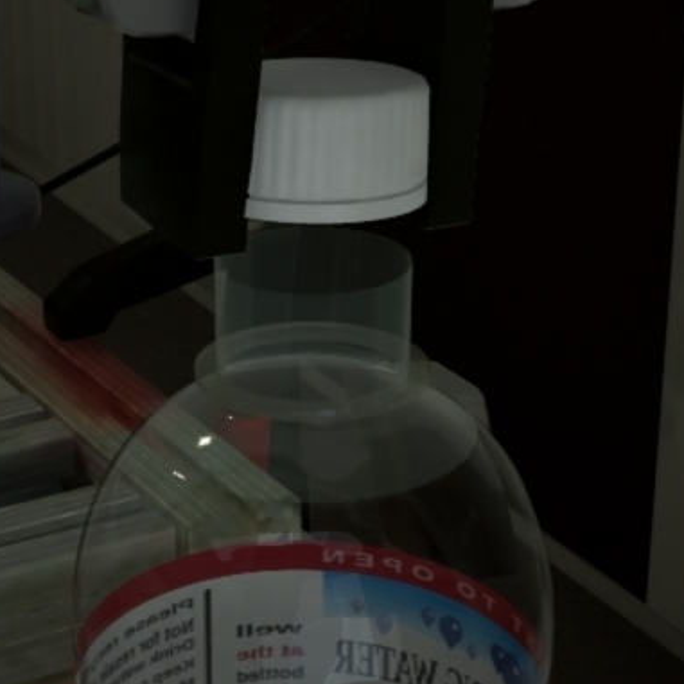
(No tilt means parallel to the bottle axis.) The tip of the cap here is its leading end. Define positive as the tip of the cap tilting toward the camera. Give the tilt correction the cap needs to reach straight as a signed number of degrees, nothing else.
-5
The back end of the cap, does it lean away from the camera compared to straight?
Yes
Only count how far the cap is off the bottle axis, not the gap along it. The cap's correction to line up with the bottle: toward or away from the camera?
Toward
